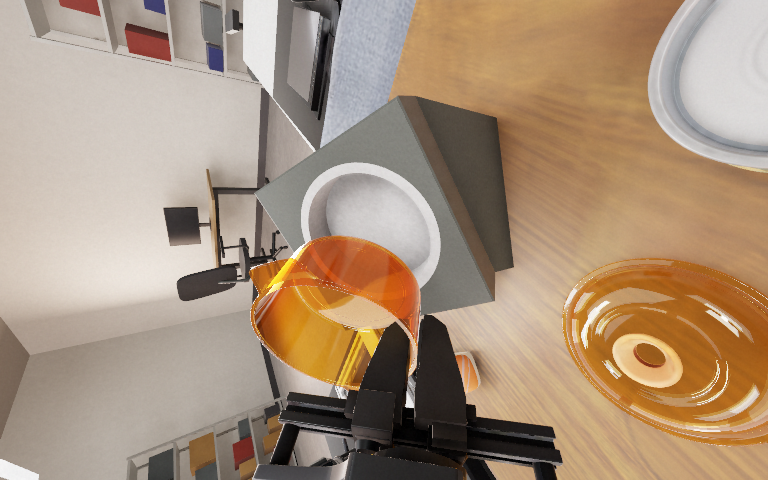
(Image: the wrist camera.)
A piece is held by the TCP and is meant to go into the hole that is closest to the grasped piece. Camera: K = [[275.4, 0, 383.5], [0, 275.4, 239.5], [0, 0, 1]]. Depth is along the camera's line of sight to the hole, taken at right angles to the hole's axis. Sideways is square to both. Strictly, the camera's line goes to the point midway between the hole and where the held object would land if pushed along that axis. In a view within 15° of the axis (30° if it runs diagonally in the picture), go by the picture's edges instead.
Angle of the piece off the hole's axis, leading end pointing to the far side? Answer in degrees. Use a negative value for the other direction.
-2
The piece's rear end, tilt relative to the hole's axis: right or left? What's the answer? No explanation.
Right
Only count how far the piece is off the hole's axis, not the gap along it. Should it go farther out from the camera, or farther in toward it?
Farther in toward the camera, 17.5 mm.
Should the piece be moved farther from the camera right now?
No
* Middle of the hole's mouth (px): (365, 238)
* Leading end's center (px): (353, 287)
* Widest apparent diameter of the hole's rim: 133 px
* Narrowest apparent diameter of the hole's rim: 108 px
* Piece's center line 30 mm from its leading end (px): (337, 330)
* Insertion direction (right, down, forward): [0.34, -0.43, 0.83]
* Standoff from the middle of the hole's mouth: 21.7 mm
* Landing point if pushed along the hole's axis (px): (368, 268)
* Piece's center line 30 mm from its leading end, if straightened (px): (328, 321)
